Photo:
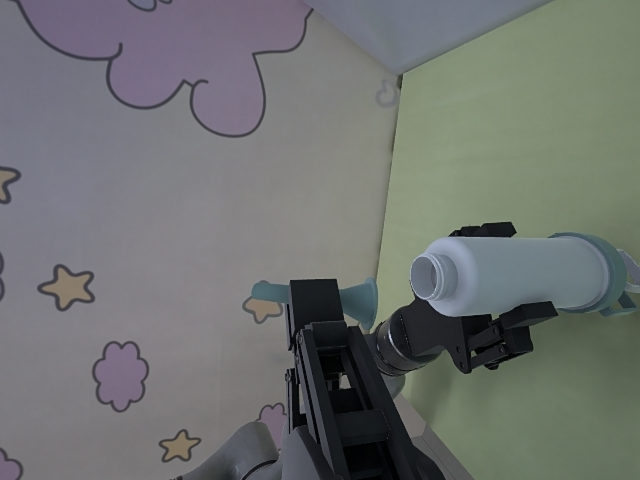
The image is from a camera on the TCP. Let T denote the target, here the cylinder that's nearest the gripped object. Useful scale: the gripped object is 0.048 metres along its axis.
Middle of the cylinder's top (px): [422, 276]
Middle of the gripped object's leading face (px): [369, 303]
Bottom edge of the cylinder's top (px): [424, 300]
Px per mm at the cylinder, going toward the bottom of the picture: 1.9
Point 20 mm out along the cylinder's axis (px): [389, 277]
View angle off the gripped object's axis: 72.4 degrees
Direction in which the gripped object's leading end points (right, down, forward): [0.98, 0.13, 0.13]
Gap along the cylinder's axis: 41.7 mm
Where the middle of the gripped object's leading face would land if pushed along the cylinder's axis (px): [449, 299]

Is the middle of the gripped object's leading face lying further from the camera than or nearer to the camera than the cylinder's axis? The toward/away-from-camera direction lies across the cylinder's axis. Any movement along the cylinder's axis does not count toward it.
Nearer

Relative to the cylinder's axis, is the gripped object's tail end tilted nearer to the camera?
No

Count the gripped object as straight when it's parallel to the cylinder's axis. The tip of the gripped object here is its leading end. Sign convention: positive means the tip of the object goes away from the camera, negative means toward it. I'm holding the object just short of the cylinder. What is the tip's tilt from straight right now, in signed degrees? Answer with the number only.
-10.9

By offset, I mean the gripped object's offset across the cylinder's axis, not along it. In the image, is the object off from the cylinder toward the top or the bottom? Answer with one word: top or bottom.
bottom

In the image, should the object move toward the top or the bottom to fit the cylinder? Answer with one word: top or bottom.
top

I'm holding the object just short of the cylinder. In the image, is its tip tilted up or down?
Down

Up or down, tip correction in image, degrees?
Up 8.0°
